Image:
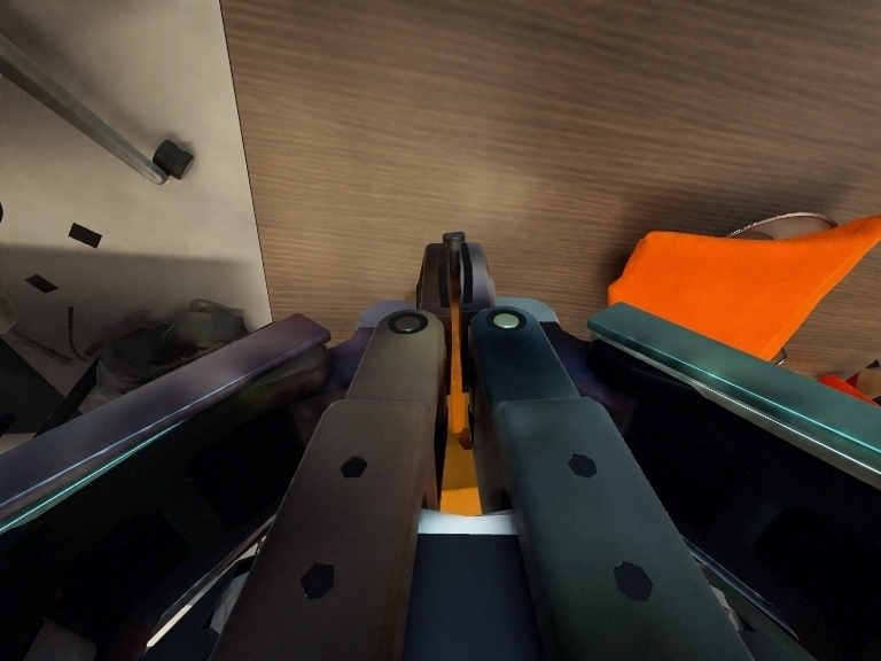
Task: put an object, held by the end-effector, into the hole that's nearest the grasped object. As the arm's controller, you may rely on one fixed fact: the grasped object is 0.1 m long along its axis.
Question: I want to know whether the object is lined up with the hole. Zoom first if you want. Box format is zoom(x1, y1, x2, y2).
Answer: zoom(410, 350, 530, 470)
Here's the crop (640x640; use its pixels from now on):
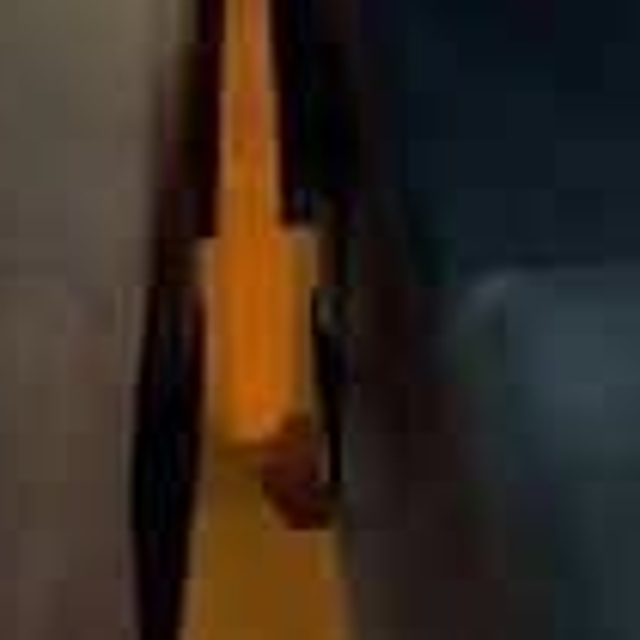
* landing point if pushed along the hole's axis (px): (240, 481)
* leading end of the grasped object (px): (250, 411)
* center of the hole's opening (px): (314, 469)

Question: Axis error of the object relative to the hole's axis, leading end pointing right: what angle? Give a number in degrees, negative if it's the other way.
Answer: 5

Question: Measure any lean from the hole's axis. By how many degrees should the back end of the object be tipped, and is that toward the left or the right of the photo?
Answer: 5°, toward the right.

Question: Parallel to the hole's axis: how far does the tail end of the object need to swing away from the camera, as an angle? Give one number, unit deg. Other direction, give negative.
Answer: 3
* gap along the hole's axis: 12.0 mm

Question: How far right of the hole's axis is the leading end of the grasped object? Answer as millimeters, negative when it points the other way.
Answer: -6.5

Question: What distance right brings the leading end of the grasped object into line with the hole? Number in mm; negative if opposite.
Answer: 6.5
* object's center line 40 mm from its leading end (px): (246, 128)

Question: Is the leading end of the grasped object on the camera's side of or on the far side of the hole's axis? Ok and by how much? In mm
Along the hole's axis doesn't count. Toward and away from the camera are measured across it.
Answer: camera's side, 2.7 mm

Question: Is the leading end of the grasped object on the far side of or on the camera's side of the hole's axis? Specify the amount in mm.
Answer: camera's side, 2.7 mm
